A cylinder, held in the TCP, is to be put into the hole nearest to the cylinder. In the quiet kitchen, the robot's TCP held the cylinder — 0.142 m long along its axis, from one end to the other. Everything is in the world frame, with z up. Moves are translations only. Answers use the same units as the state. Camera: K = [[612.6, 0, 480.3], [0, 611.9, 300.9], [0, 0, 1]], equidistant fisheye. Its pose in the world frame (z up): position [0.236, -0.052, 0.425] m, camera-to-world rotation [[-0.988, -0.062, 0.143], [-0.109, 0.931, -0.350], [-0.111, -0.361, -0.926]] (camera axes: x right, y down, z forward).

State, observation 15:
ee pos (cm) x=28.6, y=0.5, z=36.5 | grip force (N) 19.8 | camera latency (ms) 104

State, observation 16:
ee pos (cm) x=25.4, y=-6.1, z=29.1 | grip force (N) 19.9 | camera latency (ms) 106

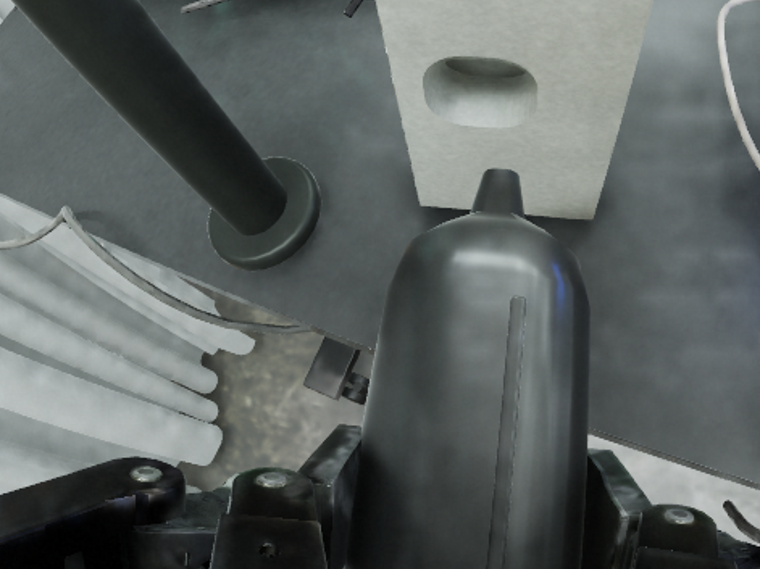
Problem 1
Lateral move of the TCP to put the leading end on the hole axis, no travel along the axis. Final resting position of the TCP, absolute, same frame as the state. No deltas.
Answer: x=26.3, y=-6.1, z=29.0
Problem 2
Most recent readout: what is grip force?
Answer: 19.9 N
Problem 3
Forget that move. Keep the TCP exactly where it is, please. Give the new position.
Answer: x=25.4, y=-6.1, z=29.1
